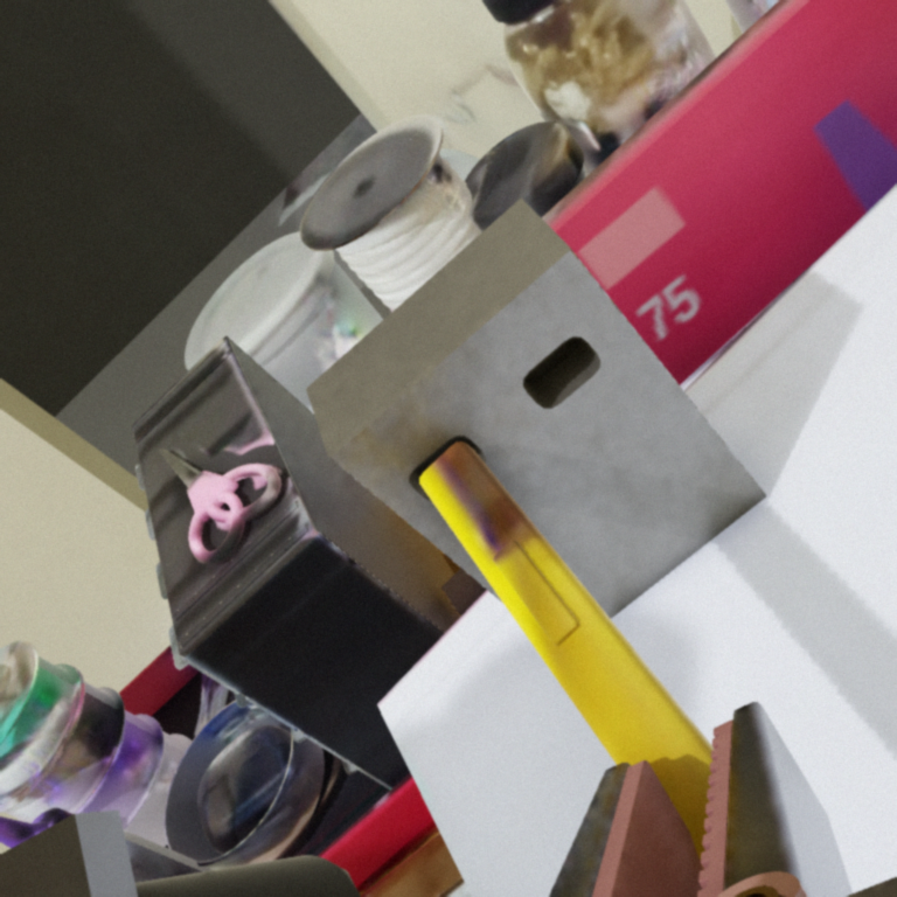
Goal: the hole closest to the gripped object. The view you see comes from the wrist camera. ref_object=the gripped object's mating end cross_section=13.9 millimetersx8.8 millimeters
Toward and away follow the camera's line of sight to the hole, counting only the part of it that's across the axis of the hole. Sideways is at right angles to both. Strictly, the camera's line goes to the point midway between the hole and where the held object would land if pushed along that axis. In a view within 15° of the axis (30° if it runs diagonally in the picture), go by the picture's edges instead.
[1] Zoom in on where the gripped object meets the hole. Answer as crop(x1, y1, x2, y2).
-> crop(300, 380, 570, 650)
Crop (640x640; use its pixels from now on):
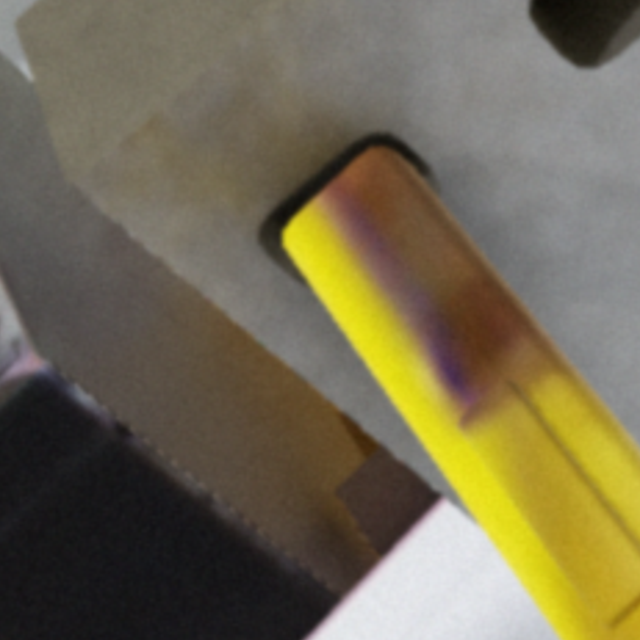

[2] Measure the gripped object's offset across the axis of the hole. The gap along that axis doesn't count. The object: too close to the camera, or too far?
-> Too close

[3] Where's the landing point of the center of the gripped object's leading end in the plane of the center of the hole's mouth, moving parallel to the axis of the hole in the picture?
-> (335, 184)

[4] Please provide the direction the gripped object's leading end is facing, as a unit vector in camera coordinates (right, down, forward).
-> [-0.41, -0.53, 0.74]

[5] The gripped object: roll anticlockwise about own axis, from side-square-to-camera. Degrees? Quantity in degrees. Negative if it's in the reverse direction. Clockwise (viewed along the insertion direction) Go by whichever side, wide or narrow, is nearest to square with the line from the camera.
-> +9

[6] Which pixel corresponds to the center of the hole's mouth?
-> (350, 213)

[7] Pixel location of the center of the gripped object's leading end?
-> (343, 199)

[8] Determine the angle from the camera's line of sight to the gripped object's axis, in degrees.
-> 43

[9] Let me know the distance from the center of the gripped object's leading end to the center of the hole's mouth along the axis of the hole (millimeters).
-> 2.6

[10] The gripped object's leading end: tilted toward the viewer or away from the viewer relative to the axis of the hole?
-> Toward

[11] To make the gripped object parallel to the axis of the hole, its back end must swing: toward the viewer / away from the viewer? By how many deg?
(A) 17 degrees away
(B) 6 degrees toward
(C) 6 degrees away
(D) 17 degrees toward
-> B

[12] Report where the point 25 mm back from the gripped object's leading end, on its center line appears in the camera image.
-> (461, 356)
